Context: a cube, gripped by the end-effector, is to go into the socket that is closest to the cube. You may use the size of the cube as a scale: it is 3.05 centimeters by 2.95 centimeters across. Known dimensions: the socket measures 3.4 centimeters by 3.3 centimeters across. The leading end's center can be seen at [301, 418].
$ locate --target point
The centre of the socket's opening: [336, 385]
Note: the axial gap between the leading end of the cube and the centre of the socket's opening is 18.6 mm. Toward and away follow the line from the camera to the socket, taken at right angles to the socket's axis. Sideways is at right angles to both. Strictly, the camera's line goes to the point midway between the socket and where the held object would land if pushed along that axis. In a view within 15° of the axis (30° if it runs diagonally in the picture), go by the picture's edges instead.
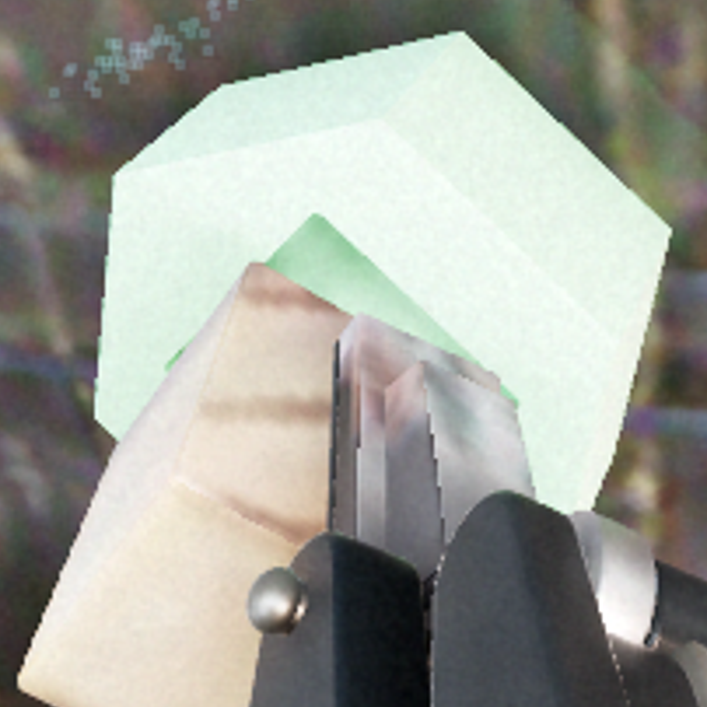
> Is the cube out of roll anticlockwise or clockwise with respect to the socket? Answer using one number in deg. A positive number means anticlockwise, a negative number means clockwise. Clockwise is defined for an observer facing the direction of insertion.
6

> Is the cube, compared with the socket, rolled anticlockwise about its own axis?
Yes

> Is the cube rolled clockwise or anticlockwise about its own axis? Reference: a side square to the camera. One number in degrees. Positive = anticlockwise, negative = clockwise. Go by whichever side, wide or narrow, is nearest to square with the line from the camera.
-19

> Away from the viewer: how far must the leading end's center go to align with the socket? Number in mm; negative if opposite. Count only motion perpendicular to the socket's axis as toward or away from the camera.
9.5

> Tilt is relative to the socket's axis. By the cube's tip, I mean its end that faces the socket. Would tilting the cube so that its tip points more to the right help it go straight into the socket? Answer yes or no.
yes

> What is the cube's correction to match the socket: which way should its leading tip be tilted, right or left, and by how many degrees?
Right, 14 degrees

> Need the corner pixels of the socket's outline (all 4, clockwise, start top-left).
[316, 209], [524, 403], [354, 546], [161, 368]

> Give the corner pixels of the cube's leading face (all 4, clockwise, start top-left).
[253, 253], [493, 391], [344, 567], [114, 444]

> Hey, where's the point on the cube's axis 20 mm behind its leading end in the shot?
[265, 551]

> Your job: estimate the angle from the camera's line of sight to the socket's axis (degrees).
41

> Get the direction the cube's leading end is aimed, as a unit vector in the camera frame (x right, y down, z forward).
[0.05, -0.44, 0.90]

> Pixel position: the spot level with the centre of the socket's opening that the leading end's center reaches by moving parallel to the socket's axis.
[366, 329]
